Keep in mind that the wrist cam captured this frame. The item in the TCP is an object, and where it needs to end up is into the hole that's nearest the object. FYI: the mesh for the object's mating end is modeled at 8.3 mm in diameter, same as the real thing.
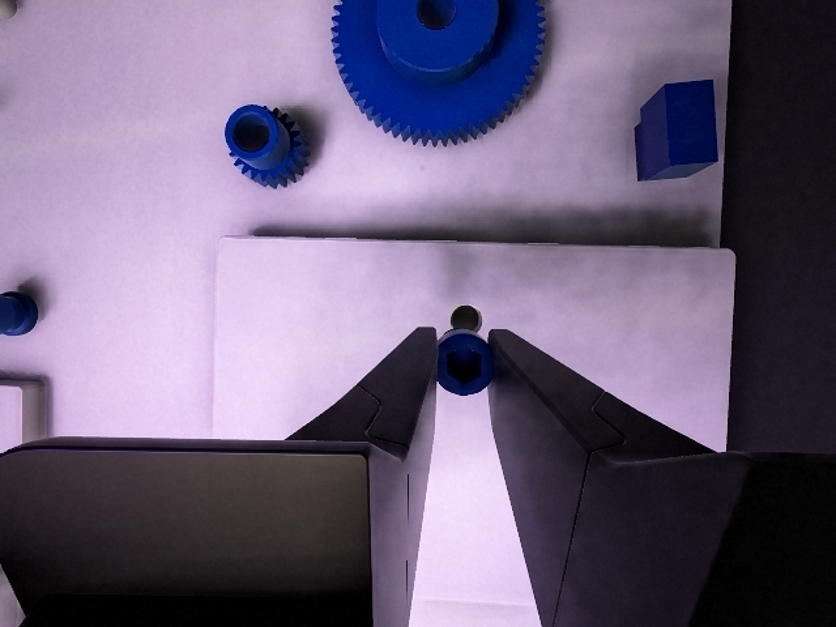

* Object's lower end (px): (455, 344)
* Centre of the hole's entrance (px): (466, 320)
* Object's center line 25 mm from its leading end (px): (462, 361)
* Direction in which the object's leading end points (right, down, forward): [0.02, -0.09, 1.00]
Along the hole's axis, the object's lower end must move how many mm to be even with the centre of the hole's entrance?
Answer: Can't tell exactly from nearly end-on: about 6 to 22 mm. A look from the side would help.
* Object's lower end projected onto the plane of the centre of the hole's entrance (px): (454, 338)
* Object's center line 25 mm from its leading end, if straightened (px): (458, 355)
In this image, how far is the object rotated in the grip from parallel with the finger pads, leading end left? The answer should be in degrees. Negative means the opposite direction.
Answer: -1
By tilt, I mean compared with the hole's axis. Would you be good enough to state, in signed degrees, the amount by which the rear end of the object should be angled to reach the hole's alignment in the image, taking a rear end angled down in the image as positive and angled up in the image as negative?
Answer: -3°
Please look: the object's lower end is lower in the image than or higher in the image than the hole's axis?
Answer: Lower
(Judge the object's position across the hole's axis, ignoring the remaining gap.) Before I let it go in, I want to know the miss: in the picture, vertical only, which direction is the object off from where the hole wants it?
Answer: Down
